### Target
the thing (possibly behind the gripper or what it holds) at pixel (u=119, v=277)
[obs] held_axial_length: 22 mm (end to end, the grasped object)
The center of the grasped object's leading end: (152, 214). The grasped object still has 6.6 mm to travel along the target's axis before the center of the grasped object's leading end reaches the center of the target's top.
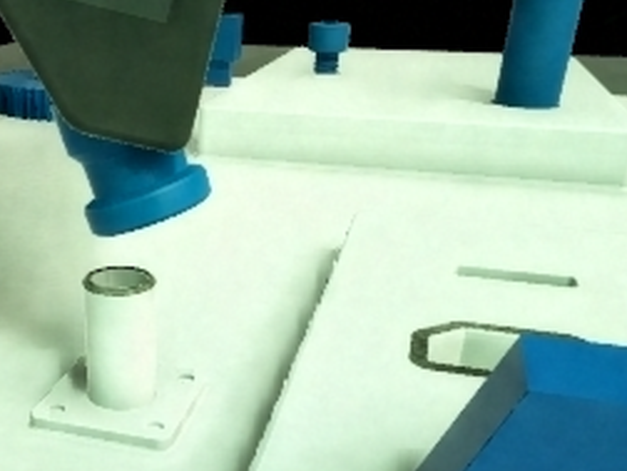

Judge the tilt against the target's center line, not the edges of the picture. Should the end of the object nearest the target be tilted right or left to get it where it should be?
left
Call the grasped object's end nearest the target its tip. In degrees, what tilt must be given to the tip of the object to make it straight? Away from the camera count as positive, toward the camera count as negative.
+7°
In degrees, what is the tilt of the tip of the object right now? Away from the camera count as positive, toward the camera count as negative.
-7°
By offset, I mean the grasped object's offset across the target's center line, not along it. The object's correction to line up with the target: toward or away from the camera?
Toward
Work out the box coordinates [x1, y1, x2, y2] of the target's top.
[82, 265, 156, 291]
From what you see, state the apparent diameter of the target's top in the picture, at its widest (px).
74 px
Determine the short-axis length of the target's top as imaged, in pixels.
27 px
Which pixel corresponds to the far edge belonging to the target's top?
(119, 264)
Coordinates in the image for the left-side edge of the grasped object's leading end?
(91, 236)
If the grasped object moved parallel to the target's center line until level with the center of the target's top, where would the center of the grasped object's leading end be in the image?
(152, 270)
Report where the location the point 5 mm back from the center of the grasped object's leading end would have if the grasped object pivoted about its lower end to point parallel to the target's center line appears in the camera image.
(152, 170)
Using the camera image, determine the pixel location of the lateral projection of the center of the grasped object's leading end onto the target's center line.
(117, 220)
